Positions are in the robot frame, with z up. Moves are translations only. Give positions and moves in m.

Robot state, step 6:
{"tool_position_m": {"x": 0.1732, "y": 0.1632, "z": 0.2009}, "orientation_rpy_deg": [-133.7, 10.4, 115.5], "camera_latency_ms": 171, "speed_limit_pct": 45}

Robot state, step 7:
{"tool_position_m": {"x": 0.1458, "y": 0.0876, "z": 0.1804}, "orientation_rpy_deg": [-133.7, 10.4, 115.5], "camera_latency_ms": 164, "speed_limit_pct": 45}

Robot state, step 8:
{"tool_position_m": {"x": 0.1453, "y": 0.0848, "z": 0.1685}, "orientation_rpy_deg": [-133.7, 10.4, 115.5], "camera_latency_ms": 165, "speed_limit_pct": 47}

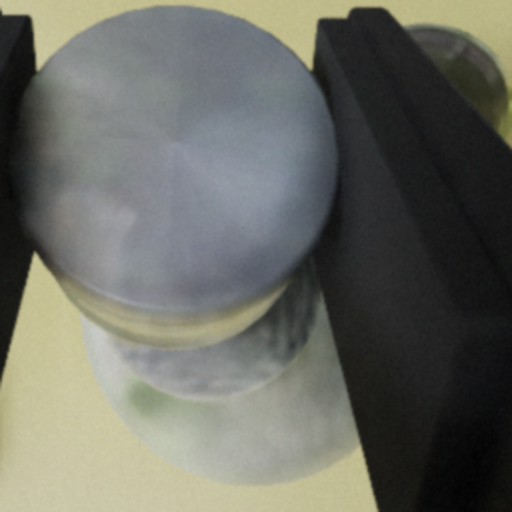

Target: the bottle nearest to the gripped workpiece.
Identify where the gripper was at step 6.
{"x": 0.1732, "y": 0.1632, "z": 0.2009}

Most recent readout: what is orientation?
[-133.7, 10.4, 115.5]
